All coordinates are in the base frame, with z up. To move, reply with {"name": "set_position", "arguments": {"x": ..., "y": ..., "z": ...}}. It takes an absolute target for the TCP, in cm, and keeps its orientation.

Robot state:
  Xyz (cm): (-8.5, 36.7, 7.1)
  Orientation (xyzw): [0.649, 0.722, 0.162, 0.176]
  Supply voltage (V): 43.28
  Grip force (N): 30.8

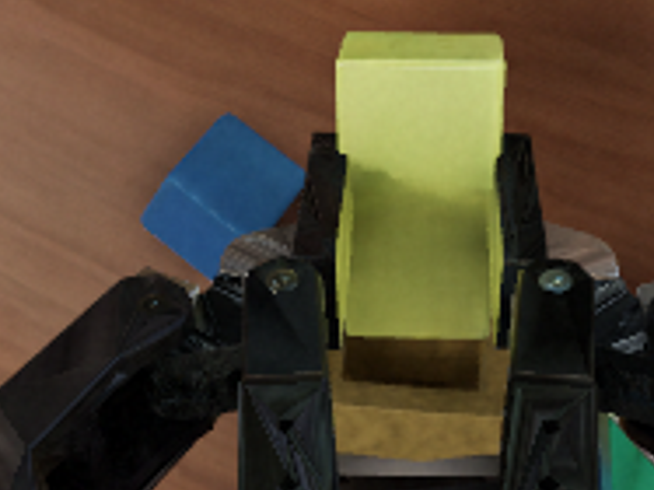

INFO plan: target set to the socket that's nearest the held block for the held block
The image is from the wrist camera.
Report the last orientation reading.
[0.649, 0.722, 0.162, 0.176]

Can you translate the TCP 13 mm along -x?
{"name": "set_position", "arguments": {"x": -9.8, "y": 36.7, "z": 7.1}}
